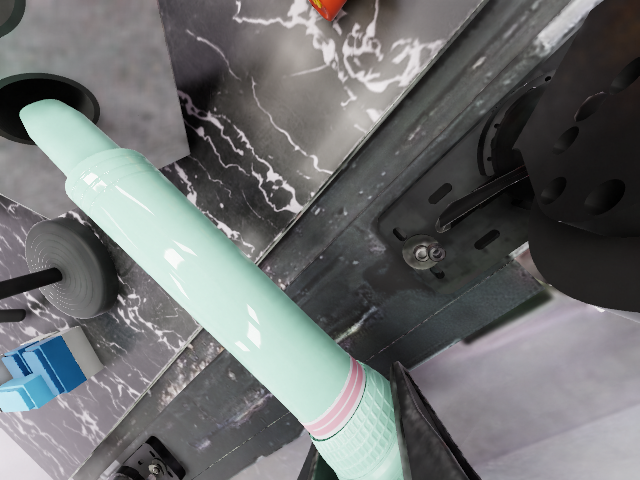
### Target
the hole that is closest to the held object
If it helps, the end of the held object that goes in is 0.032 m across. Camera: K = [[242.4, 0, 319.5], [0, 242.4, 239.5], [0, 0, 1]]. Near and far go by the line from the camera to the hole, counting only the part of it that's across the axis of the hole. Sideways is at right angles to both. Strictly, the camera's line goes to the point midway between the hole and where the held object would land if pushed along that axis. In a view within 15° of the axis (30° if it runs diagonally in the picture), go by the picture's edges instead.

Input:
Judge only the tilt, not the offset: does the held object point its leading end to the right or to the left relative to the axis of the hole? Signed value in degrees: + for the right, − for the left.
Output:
-4.8
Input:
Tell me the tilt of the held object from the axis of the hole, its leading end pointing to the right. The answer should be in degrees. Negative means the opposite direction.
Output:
-4.8
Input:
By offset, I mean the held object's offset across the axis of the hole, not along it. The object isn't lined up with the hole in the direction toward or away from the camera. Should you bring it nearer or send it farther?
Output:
Farther
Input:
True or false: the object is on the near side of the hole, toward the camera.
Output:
True
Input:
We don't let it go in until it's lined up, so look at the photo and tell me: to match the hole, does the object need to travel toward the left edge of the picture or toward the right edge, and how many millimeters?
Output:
Toward the right edge, 1.0 mm
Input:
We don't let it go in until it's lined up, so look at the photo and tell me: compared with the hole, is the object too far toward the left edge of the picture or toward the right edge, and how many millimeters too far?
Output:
Toward the left edge, 1.0 mm
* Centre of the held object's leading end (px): (45, 113)
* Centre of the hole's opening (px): (48, 113)
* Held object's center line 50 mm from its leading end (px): (135, 200)
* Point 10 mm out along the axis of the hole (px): (63, 131)
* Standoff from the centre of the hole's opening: 6.2 mm
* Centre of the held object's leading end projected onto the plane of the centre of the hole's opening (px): (35, 102)
